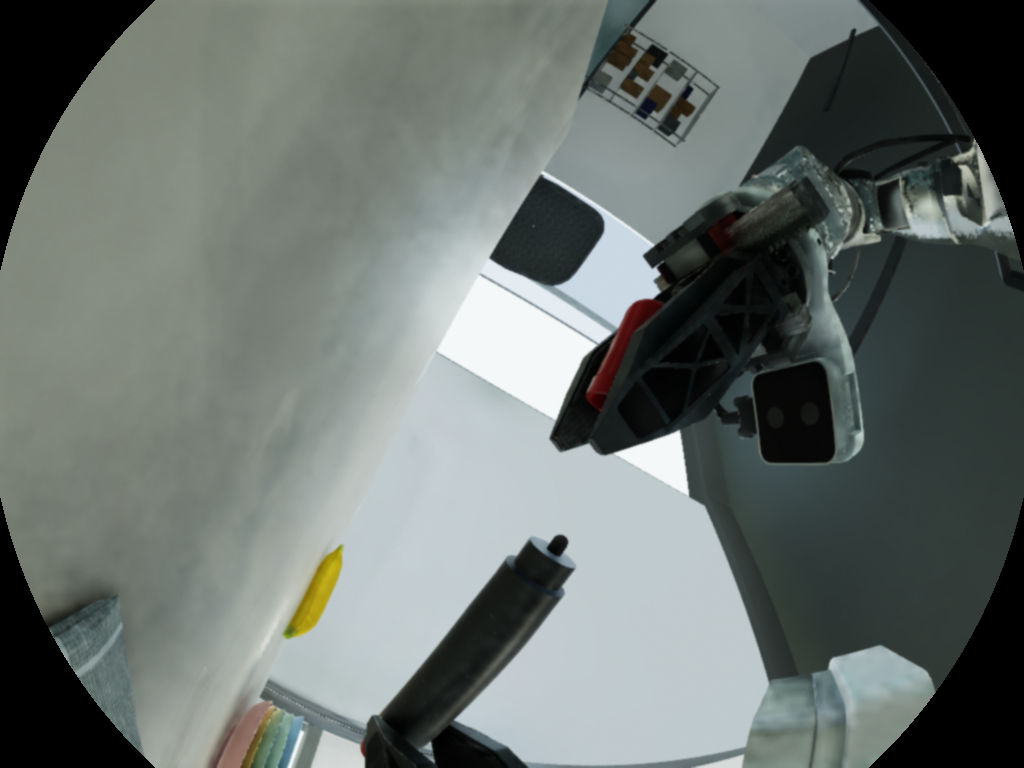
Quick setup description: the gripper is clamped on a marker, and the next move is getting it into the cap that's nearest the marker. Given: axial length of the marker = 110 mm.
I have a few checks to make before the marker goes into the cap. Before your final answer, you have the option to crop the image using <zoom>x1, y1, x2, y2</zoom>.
<zoom>360, 298, 830, 768</zoom>
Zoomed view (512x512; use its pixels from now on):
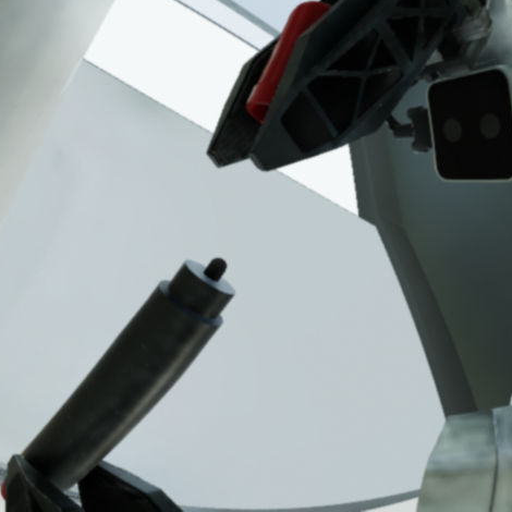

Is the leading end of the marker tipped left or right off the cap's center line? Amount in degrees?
Right, 7°

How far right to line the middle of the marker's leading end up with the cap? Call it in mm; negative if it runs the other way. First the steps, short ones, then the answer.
Leading end at [223, 258], cap at [279, 120]
Gap along the axis ≈ 35.7 mm
Pushed straight in, it lands at [287, 123]
Its miss has a component of 8.6 px right
Scale that way ≈ 4.04 px/mm
Offset = 8.6 / 4.04 = 2.1 mm
=> -2.1

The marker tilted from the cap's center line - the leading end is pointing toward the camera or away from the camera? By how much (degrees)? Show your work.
Leading end at [223, 258]
50 mm back along its center line: [110, 402]
If it were straight, that would be at [124, 424]
The difference has a component of 10.6 px away from the camera
At about 1.83 px/mm, that's 10.6 / 1.83 = 5.8 mm
Its rear end leans asin(5.8 / 50) = 7° that way, so its leading end points toward the camera
=> Toward, 7°
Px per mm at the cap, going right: 4.0
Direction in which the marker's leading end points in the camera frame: [0.54, -0.83, 0.10]
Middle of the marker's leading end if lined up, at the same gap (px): [214, 254]
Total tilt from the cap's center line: 10°
